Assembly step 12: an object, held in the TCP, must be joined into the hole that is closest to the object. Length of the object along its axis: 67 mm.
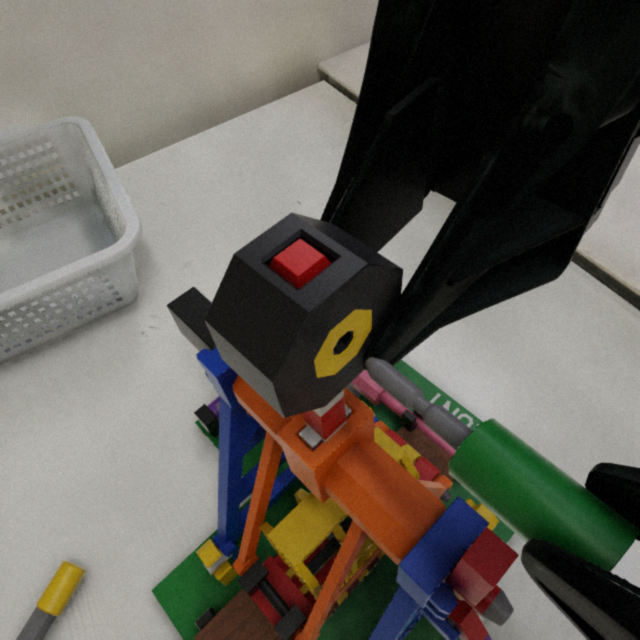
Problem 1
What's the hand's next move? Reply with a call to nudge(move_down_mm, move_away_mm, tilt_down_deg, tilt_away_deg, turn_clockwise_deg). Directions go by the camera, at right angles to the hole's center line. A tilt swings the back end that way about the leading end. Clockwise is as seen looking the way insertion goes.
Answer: nudge(0.2, 0.5, -2, 7, 0)
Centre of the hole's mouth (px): (344, 343)
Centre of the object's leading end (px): (368, 361)
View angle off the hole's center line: 66 degrees
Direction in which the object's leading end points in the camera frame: [-0.64, -0.53, 0.56]
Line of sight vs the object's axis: 63 degrees
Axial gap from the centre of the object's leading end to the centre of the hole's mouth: 8.7 mm
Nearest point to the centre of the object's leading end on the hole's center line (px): (368, 362)
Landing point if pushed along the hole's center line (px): (344, 342)
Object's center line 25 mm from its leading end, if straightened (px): (445, 421)
